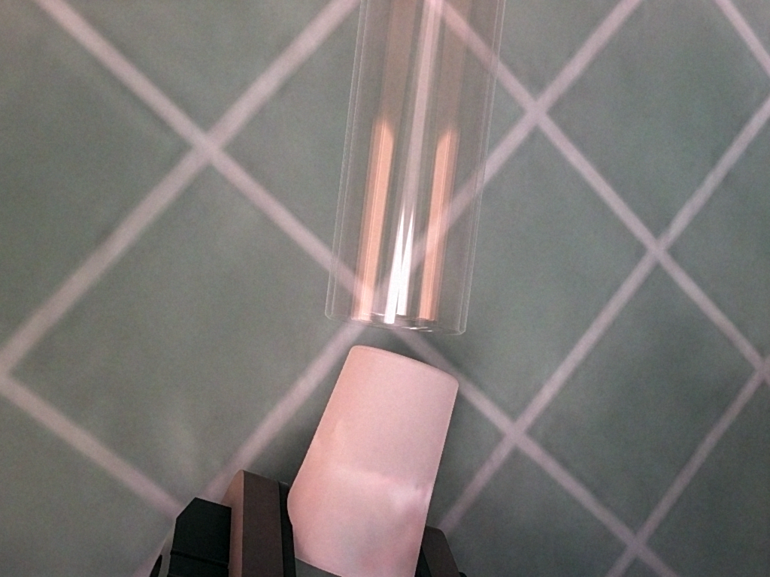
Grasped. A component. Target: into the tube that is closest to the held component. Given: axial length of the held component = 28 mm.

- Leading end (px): (405, 362)
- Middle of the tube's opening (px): (394, 323)
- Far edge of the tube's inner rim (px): (395, 319)
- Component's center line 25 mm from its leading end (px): (347, 540)
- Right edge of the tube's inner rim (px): (459, 331)
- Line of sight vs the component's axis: 84 degrees
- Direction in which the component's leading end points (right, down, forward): [0.32, -0.93, 0.20]
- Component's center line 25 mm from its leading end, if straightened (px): (384, 537)
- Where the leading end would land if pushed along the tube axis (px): (410, 325)
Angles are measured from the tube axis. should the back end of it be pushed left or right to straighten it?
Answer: right
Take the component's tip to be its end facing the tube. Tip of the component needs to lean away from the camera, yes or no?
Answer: No
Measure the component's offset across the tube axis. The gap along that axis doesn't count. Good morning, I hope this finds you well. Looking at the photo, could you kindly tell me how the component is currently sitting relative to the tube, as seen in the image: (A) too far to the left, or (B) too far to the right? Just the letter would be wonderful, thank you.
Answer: B
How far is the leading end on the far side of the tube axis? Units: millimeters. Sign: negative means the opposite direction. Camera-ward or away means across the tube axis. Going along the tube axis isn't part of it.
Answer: -0.2
